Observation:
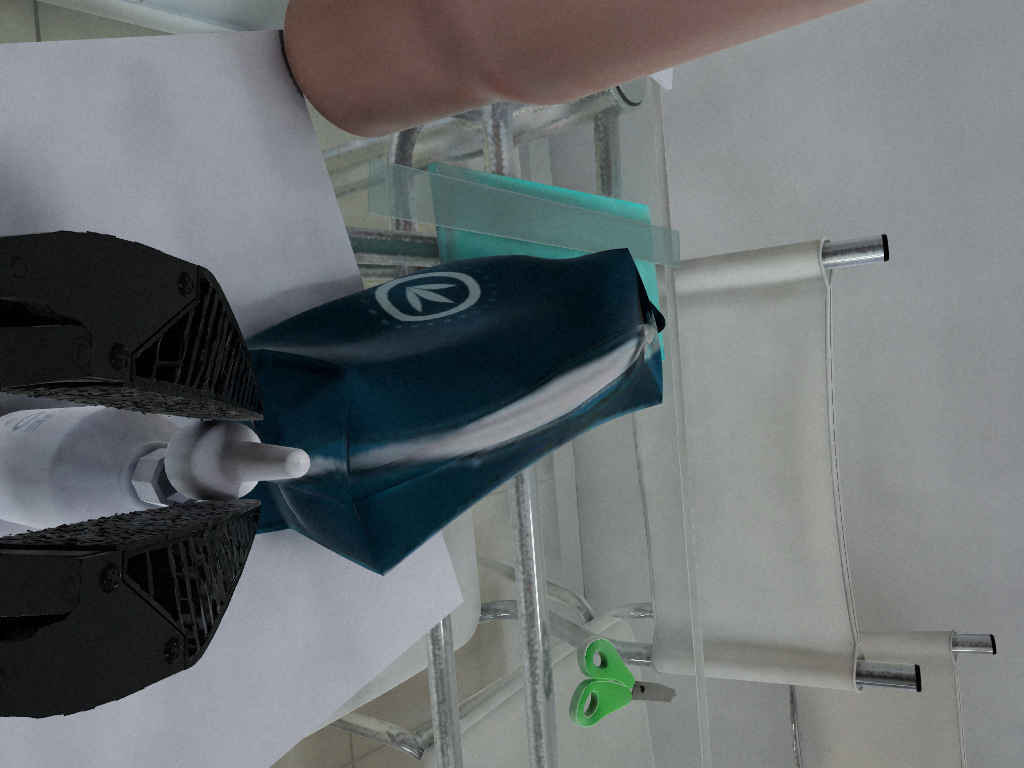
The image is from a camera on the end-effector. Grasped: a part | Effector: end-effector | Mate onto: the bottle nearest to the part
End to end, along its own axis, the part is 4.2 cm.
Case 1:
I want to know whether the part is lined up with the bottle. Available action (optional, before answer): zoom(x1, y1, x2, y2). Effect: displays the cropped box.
zoom(150, 380, 360, 590)
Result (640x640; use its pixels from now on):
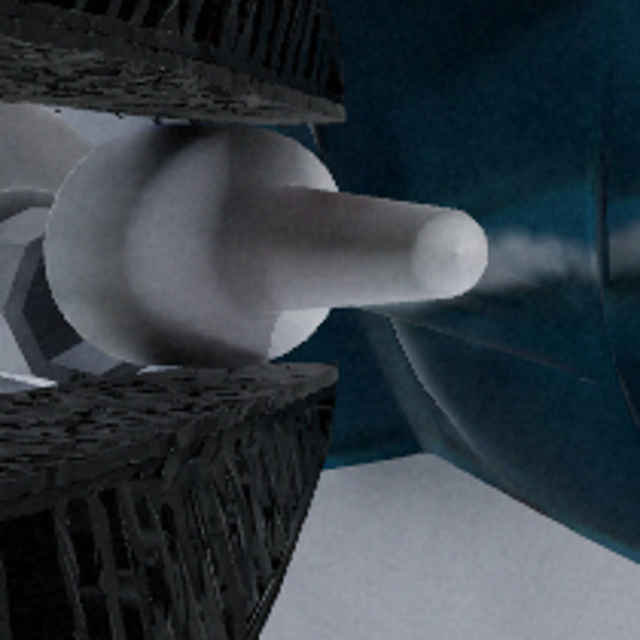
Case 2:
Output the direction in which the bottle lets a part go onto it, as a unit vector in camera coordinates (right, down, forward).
[-0.74, 0.04, 0.67]
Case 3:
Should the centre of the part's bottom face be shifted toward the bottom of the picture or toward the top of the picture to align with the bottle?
Down
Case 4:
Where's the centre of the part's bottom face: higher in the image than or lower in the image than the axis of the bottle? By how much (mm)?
5 mm higher
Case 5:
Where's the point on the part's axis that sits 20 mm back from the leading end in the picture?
(287, 247)
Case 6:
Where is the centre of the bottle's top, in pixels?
(95, 302)
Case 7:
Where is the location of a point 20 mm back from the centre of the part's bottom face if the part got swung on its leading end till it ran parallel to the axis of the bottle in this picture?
(283, 250)
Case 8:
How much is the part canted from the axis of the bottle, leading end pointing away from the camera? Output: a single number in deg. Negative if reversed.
-1
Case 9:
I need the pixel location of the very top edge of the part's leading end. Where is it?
(171, 123)
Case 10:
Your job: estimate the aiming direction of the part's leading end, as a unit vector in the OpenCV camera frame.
[-0.75, 0.05, 0.66]
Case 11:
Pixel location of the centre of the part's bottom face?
(157, 243)
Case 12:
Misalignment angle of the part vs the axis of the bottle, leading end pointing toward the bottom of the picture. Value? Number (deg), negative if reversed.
1
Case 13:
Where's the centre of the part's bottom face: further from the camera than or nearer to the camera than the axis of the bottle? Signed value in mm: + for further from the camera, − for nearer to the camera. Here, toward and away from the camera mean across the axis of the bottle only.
3
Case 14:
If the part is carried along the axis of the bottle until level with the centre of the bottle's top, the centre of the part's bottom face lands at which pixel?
(136, 242)
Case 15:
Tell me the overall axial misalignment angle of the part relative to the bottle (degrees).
1
